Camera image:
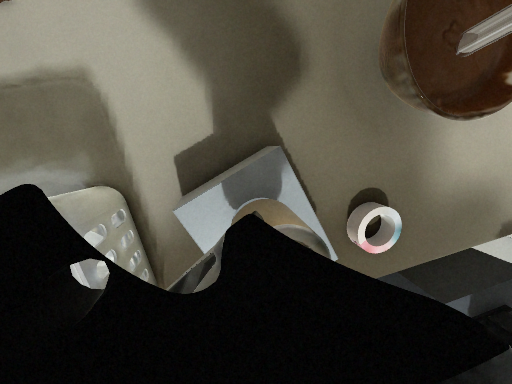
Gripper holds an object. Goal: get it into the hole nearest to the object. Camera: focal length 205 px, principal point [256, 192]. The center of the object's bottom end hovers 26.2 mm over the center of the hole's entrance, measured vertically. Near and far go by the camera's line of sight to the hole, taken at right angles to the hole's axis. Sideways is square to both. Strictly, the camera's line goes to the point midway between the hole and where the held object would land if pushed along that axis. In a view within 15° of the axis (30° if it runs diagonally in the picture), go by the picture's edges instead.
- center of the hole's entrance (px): [260, 226]
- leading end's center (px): [264, 232]
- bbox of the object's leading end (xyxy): [229, 199, 297, 263]
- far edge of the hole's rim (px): [273, 248]
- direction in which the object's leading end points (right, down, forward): [-0.15, -0.21, 0.97]
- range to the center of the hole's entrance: 14.7 cm
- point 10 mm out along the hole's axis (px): [263, 231]
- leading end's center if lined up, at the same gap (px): [269, 242]
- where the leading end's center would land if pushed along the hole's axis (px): [256, 217]

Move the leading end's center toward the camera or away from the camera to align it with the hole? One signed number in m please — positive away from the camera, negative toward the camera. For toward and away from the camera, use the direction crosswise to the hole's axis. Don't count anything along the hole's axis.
0.0072

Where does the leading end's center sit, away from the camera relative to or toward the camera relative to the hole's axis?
toward
